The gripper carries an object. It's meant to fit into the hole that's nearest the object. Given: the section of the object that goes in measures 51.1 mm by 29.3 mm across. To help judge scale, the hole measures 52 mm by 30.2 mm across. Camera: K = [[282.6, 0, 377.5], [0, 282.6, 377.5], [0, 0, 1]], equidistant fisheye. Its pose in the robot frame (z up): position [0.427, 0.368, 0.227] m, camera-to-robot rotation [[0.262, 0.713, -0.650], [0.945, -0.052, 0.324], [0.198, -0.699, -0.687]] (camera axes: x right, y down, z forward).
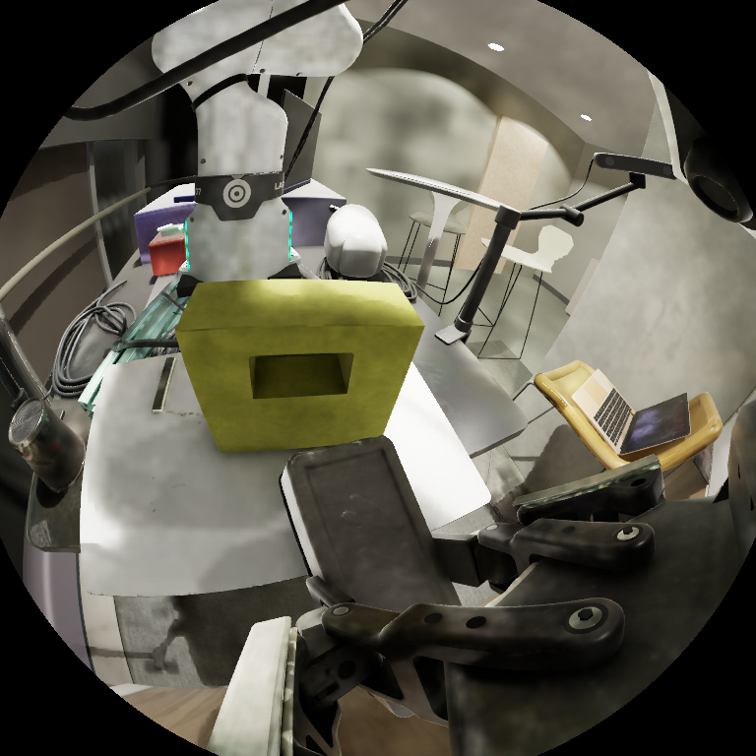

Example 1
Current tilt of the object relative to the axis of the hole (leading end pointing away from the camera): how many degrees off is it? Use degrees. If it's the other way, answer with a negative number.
-14

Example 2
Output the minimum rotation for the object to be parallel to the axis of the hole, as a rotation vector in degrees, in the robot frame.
[0, -13, -10]

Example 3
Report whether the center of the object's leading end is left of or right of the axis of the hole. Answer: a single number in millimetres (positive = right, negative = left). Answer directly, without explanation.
+8.4

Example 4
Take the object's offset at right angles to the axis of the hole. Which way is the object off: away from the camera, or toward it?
away

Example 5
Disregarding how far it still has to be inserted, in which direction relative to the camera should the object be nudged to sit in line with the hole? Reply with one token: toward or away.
toward

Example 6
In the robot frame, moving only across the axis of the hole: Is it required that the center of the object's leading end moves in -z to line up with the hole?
no

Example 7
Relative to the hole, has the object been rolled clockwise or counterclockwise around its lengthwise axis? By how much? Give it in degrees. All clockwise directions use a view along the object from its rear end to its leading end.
8° clockwise

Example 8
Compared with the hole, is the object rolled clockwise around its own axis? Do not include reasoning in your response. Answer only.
yes

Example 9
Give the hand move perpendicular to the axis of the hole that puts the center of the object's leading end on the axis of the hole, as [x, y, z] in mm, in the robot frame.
[0.0, -10.1, 12.7]

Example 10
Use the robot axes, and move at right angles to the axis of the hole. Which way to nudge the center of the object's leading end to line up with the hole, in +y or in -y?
-y

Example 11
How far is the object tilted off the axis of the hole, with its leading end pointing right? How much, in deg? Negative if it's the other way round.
-8

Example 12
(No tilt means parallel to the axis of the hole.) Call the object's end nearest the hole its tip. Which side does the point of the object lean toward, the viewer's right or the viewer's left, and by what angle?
The viewer's left, 8°

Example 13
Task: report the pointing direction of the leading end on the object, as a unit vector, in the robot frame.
[-0.96, -0.16, 0.22]
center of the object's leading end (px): (330, 452)
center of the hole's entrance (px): (300, 376)
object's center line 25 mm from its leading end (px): (348, 503)
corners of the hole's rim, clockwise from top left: (246, 356), (354, 352), (346, 393), (253, 399)
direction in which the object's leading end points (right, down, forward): [-0.36, -0.83, 0.42]
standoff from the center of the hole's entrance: 37.1 mm
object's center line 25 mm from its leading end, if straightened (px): (341, 502)
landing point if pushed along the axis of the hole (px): (319, 392)
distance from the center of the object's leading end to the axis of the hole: 16.2 mm
